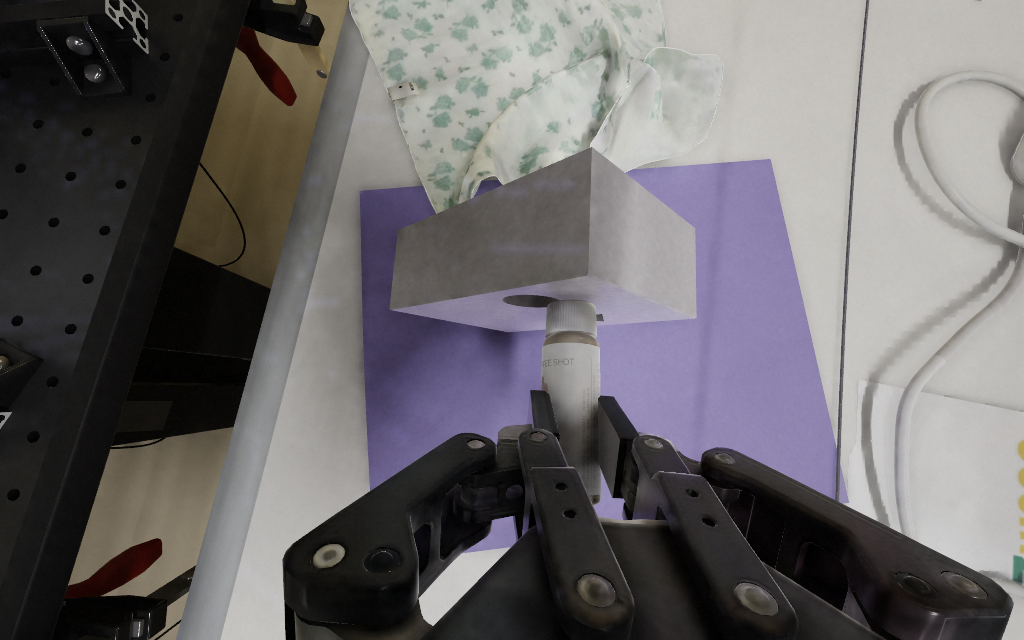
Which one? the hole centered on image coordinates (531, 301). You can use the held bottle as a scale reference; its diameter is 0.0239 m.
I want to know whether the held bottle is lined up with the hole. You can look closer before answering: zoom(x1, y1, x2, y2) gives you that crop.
zoom(450, 210, 690, 450)
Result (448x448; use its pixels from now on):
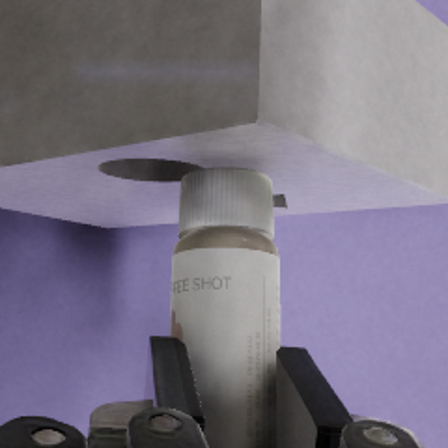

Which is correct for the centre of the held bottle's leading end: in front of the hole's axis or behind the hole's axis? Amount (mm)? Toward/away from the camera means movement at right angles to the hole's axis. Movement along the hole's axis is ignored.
5.7 mm in front

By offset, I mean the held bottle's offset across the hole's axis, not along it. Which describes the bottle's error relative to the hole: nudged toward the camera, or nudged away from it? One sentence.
It's nudged toward the camera.

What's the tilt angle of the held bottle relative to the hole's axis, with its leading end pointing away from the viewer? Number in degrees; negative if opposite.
+7

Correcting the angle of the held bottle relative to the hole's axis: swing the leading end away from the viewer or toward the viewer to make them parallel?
Toward

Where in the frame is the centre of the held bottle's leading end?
[226, 180]

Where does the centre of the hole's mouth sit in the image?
[152, 171]

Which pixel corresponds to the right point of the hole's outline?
[209, 173]

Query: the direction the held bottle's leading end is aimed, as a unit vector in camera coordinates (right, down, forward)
[0.05, -0.96, 0.28]

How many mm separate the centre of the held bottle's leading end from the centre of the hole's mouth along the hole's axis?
2.7 mm

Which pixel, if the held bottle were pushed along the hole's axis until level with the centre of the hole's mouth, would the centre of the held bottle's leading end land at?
[226, 168]
